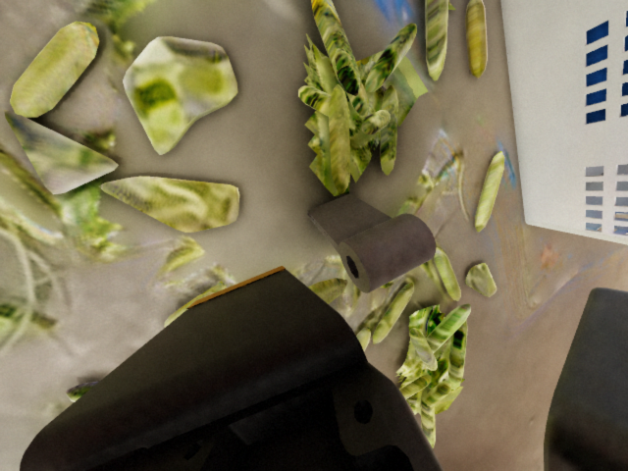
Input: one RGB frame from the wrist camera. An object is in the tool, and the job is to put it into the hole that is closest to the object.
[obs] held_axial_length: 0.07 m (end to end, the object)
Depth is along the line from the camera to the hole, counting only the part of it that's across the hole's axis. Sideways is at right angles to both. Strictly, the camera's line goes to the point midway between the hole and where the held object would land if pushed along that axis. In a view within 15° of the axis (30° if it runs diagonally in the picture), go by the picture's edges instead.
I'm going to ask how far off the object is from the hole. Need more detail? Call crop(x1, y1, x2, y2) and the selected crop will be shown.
crop(320, 230, 420, 330)
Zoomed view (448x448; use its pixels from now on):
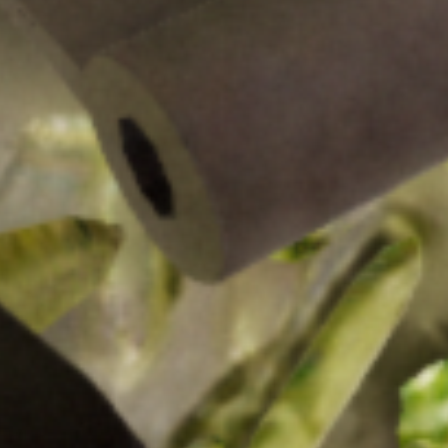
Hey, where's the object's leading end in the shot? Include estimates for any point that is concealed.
[122, 231]
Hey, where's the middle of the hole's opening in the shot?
[146, 168]
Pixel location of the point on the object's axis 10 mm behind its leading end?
[48, 267]
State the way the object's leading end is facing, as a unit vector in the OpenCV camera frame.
[0.91, -0.40, 0.12]
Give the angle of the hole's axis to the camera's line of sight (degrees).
72
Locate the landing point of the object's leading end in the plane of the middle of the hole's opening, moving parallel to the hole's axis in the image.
[166, 209]
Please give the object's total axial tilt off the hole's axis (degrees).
5
